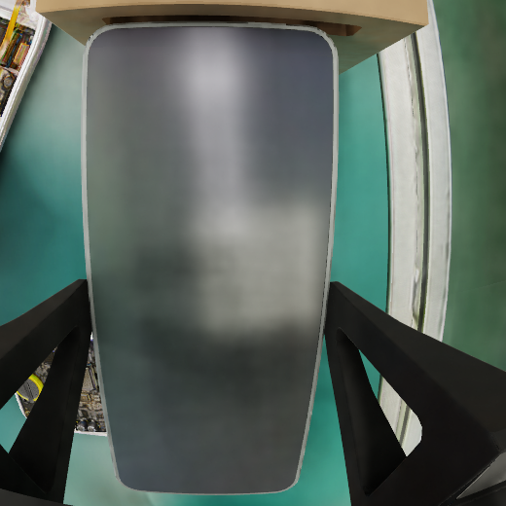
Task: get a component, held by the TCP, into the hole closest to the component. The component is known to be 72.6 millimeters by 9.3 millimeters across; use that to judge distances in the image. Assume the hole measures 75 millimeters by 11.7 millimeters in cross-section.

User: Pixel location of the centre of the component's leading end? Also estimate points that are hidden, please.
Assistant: [210, 25]
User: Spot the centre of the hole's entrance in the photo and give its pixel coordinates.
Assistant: [232, 22]
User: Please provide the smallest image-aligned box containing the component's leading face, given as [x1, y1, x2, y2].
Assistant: [97, 23, 324, 34]
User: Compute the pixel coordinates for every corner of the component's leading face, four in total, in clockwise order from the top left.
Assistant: [97, 23], [324, 25], [316, 34], [105, 32]
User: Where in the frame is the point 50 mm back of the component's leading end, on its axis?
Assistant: [208, 198]
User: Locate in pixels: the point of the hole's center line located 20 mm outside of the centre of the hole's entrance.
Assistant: [231, 89]
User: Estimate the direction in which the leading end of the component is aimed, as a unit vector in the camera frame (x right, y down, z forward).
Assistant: [0.01, -0.99, -0.11]
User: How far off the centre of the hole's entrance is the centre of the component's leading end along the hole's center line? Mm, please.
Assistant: 1.2 mm
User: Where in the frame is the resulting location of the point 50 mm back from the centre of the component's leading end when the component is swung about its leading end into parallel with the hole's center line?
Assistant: [206, 198]
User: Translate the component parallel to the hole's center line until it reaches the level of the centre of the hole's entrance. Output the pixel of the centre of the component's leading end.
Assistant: [210, 21]
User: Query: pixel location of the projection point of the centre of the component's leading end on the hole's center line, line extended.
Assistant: [232, 26]
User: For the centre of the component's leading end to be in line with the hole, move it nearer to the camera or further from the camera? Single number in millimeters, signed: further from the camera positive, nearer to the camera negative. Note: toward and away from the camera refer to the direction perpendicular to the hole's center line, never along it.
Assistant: 0.4
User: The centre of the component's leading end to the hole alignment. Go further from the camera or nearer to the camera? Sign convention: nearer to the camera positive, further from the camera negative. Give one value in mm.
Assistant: -0.4
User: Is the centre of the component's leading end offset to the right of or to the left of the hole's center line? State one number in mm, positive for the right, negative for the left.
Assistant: -6.3
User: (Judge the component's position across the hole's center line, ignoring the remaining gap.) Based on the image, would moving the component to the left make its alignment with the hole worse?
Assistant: Yes
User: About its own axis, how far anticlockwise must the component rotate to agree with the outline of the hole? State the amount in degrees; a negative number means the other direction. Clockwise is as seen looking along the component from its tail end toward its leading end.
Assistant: 1
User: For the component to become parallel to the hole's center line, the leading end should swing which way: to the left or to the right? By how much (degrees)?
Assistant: right, 1°
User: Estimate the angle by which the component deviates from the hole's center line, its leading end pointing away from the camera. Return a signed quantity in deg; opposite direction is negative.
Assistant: -1
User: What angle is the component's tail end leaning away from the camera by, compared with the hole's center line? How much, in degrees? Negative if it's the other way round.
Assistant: 1
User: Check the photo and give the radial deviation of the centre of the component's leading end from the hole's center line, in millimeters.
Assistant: 6.3 mm
